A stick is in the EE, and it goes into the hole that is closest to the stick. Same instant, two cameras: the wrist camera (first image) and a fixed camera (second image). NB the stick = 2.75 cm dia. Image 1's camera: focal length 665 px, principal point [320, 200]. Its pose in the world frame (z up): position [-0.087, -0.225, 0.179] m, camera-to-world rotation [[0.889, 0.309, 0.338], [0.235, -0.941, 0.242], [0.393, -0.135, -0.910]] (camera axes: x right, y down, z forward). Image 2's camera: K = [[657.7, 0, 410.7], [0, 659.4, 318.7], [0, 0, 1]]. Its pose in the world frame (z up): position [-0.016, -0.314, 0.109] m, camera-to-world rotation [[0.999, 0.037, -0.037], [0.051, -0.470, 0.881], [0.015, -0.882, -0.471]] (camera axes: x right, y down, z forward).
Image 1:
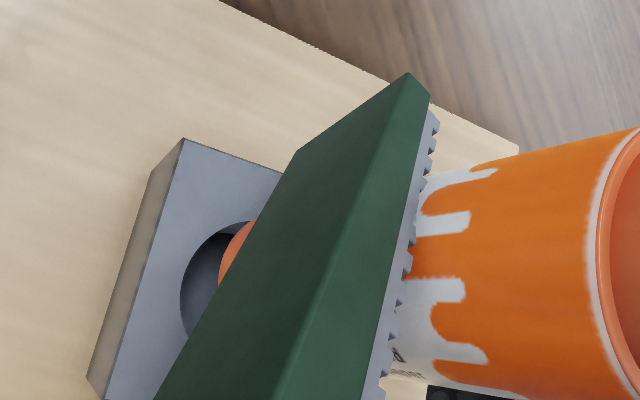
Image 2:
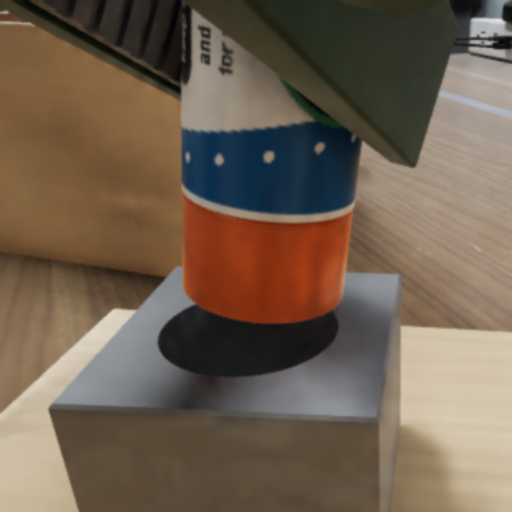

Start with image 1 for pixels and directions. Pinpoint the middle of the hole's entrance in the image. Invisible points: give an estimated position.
[258, 298]
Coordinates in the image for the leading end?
[284, 283]
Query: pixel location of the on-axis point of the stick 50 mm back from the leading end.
[472, 277]
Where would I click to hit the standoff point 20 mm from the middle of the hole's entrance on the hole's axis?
[294, 298]
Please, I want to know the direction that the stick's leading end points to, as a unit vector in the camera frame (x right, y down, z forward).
[-0.52, 0.12, 0.85]
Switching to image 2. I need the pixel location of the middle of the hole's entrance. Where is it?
[250, 328]
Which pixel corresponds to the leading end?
[265, 287]
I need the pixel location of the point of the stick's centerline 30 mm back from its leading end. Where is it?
[275, 111]
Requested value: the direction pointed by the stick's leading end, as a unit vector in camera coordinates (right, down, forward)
[-0.15, 0.88, 0.44]
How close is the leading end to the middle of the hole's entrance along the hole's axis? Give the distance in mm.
6.4 mm
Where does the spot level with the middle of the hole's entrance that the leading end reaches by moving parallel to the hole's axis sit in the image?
[268, 319]
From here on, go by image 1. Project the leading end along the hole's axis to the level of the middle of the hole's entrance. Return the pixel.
[273, 284]
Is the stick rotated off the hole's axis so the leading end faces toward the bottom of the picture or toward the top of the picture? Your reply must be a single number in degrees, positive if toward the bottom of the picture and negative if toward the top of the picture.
-1
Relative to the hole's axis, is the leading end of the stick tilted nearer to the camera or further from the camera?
nearer
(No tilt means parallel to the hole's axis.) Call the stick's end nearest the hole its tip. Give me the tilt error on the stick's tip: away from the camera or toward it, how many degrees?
Toward the camera, 8°
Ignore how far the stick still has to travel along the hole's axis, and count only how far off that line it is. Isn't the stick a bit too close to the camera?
No
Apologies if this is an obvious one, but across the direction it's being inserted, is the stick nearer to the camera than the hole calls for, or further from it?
further
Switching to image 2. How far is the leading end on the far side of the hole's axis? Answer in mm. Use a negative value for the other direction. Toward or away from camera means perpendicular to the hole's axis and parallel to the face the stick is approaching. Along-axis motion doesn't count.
+2.7
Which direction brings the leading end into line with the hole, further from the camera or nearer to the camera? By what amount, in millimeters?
nearer, 2.7 mm
